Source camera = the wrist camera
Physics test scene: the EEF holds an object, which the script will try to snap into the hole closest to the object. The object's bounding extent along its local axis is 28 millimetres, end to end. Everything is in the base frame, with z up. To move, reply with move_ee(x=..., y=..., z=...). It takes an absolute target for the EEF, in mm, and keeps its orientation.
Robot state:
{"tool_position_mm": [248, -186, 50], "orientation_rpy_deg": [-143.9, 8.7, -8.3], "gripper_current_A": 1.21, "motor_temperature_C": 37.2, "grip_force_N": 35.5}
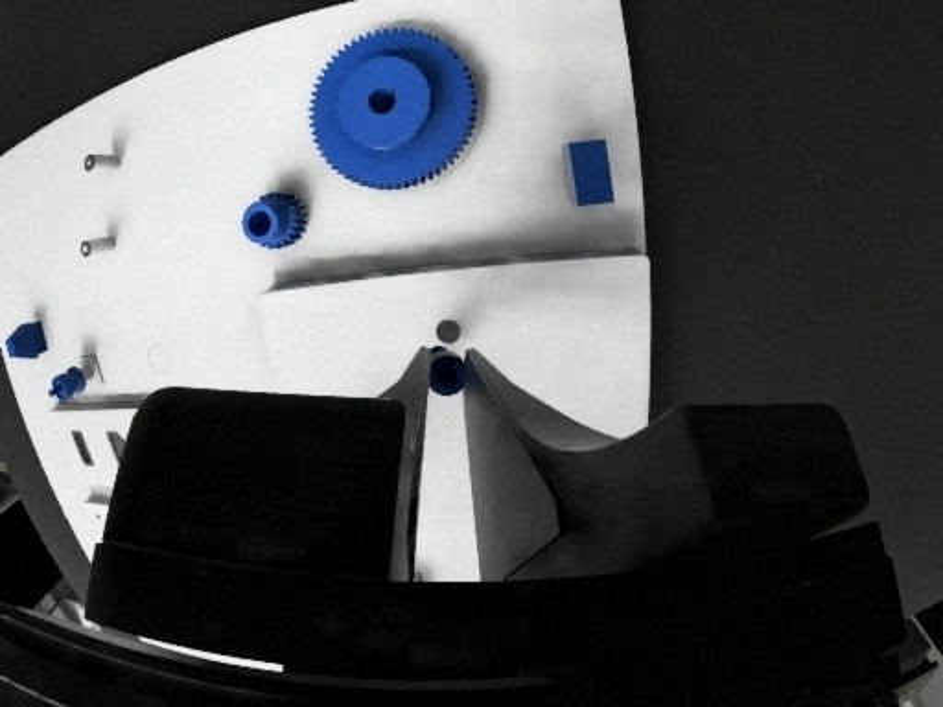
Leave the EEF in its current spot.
move_ee(x=248, y=-186, z=50)
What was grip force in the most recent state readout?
35.5 N
